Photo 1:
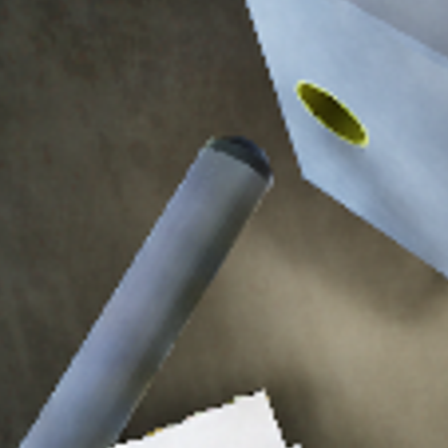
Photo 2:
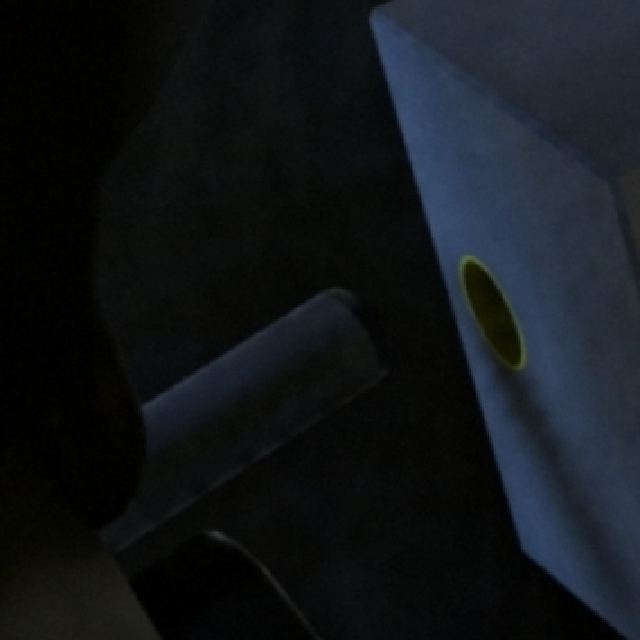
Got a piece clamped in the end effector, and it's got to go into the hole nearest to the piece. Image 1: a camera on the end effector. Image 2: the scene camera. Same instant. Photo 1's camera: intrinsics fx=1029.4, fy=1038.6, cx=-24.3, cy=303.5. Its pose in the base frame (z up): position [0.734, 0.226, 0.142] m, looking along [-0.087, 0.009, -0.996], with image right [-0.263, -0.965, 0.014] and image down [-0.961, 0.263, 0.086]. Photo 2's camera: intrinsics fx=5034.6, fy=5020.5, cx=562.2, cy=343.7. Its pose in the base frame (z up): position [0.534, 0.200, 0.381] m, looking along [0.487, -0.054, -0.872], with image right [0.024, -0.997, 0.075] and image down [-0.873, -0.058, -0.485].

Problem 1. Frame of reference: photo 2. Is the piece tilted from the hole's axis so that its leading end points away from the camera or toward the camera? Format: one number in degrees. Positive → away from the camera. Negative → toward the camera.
+10.4

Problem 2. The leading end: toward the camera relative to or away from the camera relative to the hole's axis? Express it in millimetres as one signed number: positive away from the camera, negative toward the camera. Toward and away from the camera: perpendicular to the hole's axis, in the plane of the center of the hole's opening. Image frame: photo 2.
+2.5

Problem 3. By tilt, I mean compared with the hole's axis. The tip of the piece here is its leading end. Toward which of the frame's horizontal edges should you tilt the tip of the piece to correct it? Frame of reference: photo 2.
Toward the bottom edge
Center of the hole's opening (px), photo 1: [331, 113]
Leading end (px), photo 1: [251, 142]
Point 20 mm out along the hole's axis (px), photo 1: [206, 248]
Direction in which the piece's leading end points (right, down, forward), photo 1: [0.53, -0.85, 0.05]
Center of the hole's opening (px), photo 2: [492, 313]
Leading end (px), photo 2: [379, 318]
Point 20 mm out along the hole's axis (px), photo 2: [275, 417]
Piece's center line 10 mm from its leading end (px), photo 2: [284, 379]
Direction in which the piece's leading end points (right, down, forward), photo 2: [0.74, -0.49, 0.47]
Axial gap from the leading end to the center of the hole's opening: 8.0 mm
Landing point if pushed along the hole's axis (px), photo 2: [465, 277]
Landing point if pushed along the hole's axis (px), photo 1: [301, 88]

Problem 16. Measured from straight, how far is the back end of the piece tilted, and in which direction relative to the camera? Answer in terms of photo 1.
4.8°, toward the camera

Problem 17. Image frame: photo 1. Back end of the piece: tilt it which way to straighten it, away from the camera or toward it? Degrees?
Away from the camera, 4.8°
